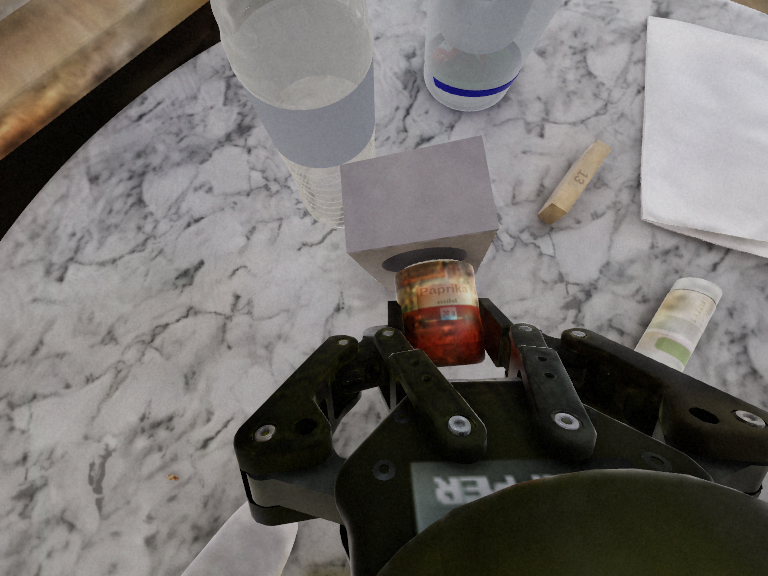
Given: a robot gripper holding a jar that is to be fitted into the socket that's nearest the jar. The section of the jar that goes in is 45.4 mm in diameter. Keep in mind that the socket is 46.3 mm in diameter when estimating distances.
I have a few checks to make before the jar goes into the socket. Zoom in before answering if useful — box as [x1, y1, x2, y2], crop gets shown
[360, 190, 550, 380]
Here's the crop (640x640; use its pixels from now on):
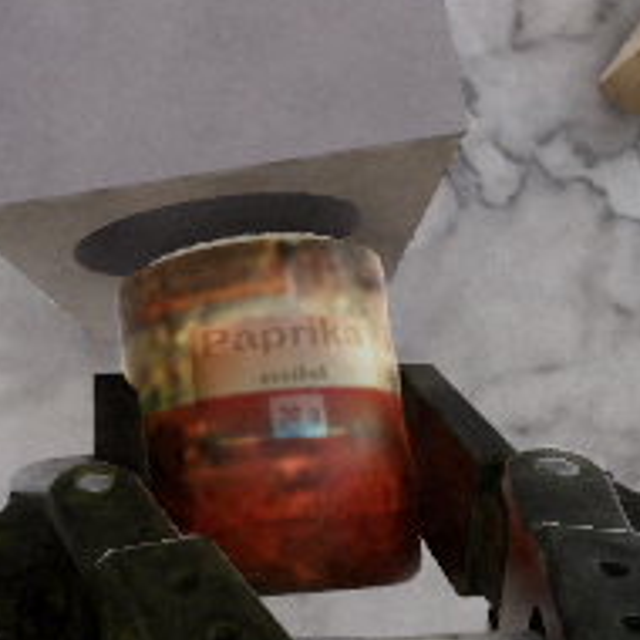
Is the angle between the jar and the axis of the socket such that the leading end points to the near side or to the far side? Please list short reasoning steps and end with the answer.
If it were straight, the jar would be seen about 77° from end-on
It's seen about 72° from end-on
Its tail end leans 77 - 72 = 5° to the near side, so its leading end points to the far side
=> far side
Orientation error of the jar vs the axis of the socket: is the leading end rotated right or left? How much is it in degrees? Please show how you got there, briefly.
Leading end at (243, 267)
50 mm back along its center line: (282, 564)
If it were straight, that would be at (283, 563)
The difference has a component of 1.2 px left
At about 6.3 px/mm, that's 1.2 / 6.3 = 0.2 mm
Its tail end leans asin(0.2 / 50) = 0° that way
=> 0 degrees
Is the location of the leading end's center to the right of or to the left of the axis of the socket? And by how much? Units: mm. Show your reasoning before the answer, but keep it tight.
Leading end at (243, 267), socket at (216, 241)
Gap along the axis ≈ 1.9 mm
Pushed straight in, it lands at (242, 256)
Its miss has a component of 23.9 px right
Scale that way ≈ 6.06 px/mm
Offset = 23.9 / 6.06 = 3.9 mm
=> right, 3.9 mm
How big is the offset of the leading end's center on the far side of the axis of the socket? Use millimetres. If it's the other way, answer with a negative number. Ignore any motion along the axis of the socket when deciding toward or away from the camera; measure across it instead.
12.6
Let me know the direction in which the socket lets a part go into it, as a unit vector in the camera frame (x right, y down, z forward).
[-0.10, -0.98, 0.19]
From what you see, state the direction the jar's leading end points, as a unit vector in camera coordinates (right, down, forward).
[-0.08, -0.96, 0.26]
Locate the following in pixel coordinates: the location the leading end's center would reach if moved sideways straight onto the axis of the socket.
(217, 252)
